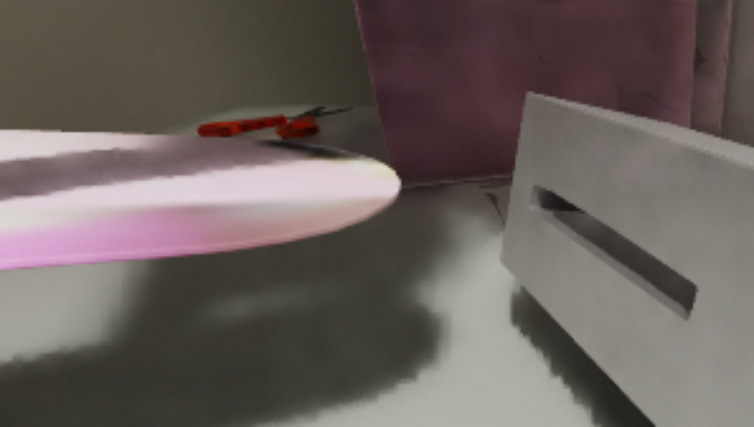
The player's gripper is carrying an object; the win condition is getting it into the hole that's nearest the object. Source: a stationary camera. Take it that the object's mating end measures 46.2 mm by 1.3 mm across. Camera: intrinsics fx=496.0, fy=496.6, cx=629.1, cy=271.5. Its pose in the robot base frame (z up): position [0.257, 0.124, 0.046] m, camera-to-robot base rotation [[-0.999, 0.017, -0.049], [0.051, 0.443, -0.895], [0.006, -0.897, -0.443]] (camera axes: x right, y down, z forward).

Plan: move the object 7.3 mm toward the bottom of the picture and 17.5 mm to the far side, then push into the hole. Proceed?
No. That move goes the wrong way. Tilt the object's tail end 7° toward the top of the picture, pivoting on its leading end. Shift the object 7.3 mm toward the bottom of the picture and 17.5 mm to the near side. Then slide it straight in.
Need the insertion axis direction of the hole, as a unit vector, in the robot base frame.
[-0.83, -0.50, -0.25]
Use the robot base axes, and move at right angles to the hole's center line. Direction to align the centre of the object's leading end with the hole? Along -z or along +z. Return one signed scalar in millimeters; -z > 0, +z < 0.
2.7
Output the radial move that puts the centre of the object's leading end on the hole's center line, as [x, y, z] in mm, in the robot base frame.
[-9.1, 16.5, -2.7]
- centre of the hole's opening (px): (593, 235)
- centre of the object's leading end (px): (397, 176)
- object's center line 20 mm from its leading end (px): (239, 178)
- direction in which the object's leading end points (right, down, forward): [0.81, -0.13, 0.57]
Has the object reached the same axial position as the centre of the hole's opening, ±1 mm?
no
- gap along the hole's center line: 26.6 mm
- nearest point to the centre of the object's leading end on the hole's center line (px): (425, 229)
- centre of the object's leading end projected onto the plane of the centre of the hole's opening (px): (547, 190)
